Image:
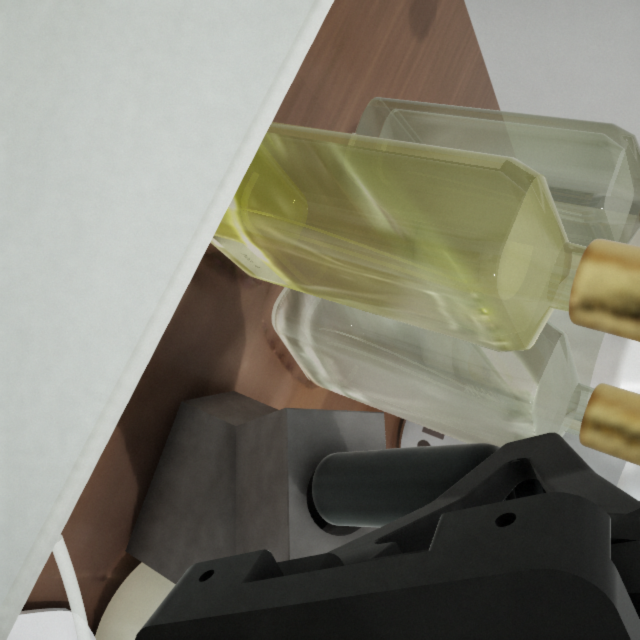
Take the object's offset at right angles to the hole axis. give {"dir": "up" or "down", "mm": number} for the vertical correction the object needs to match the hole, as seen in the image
{"dir": "down", "mm": 2.9}
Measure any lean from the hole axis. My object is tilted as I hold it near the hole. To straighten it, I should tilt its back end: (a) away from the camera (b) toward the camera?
b
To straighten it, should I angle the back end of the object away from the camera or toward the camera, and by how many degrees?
Toward the camera, 14 degrees
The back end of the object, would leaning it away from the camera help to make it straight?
No
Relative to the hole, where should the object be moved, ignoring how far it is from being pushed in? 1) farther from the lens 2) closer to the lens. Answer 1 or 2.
1
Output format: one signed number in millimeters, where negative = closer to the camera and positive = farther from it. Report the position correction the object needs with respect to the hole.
2.6
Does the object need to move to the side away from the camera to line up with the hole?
Yes
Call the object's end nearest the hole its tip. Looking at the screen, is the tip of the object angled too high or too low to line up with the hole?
Too high
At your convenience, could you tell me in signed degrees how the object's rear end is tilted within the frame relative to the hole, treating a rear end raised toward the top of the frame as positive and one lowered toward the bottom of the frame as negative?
-3°
